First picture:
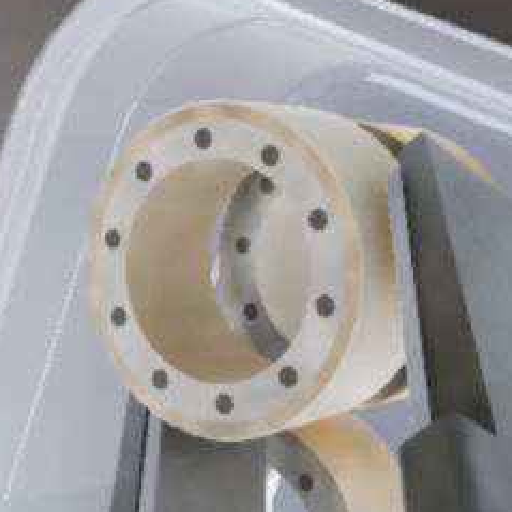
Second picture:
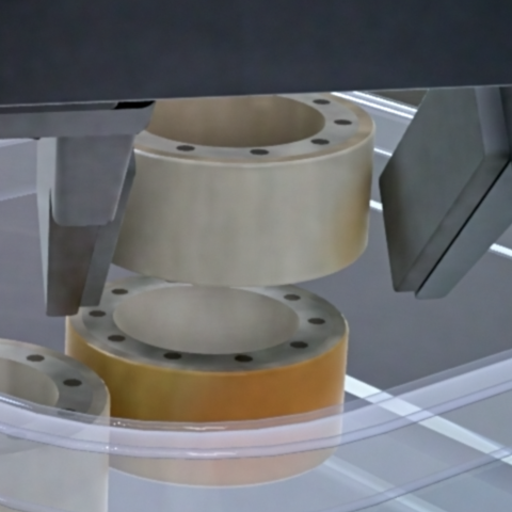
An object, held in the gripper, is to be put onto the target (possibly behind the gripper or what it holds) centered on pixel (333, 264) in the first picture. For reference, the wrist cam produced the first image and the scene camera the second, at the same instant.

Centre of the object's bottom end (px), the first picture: (294, 262)
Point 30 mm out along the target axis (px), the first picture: (203, 272)
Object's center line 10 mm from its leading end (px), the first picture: (250, 267)
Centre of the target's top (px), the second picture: (206, 317)
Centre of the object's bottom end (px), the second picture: (222, 235)
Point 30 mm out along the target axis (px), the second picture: (214, 119)
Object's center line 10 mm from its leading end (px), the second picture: (225, 169)
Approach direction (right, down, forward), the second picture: [0.00, 0.94, 0.34]
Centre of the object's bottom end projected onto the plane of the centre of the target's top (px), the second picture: (219, 318)
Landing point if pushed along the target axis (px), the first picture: (344, 259)

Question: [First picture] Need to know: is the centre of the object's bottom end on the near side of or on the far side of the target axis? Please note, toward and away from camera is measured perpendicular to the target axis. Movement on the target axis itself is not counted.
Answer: Near side

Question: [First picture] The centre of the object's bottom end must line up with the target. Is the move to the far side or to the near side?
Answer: Far side

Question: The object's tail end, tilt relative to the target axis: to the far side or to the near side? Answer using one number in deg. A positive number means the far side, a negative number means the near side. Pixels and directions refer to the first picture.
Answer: -0.5

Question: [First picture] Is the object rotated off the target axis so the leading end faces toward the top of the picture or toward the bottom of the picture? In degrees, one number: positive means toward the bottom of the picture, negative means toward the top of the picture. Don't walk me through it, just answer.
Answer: -1.3

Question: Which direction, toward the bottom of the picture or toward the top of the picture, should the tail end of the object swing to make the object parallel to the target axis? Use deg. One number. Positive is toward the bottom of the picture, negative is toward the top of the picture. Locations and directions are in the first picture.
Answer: -1.3

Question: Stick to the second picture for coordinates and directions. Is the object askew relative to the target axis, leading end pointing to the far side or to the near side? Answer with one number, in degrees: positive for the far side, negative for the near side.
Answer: +1.4
